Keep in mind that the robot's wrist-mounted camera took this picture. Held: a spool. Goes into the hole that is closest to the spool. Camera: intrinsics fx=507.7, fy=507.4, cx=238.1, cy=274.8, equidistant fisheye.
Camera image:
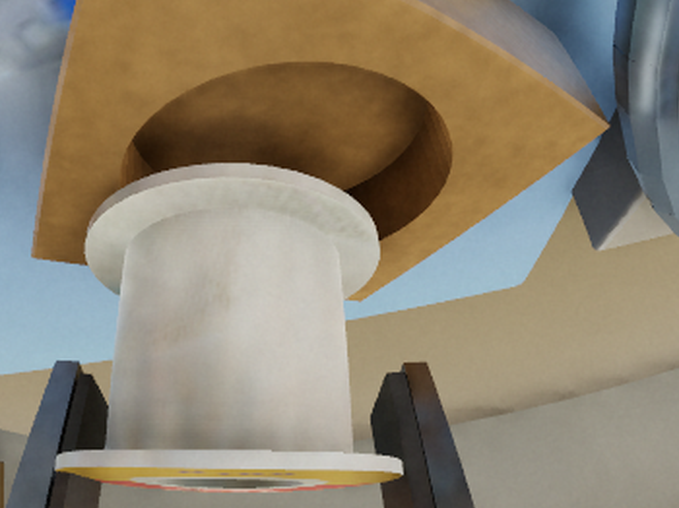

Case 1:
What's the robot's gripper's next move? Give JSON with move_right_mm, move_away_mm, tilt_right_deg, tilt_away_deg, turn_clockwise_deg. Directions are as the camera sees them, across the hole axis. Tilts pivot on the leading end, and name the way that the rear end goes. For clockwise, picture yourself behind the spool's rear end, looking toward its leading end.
{"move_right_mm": 10.1, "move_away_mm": -13.8, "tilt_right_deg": 4, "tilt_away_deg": 2, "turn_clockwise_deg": 0}

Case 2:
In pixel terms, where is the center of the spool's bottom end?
[232, 256]

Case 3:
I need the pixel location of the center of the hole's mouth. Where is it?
[289, 189]

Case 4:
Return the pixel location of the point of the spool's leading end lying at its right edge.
[376, 252]

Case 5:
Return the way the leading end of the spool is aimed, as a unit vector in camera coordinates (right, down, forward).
[0.01, -0.89, 0.46]

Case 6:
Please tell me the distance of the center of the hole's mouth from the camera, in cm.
7.7 cm

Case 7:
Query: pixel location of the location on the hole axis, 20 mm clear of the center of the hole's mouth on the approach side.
[304, 313]

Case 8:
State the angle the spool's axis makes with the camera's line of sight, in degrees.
60.6°

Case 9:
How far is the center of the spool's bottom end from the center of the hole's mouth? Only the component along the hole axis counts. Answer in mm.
3.3 mm

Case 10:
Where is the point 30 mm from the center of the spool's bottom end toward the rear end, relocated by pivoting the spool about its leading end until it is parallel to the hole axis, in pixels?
[242, 432]

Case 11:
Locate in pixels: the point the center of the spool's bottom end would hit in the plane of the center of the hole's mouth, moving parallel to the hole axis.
[231, 240]
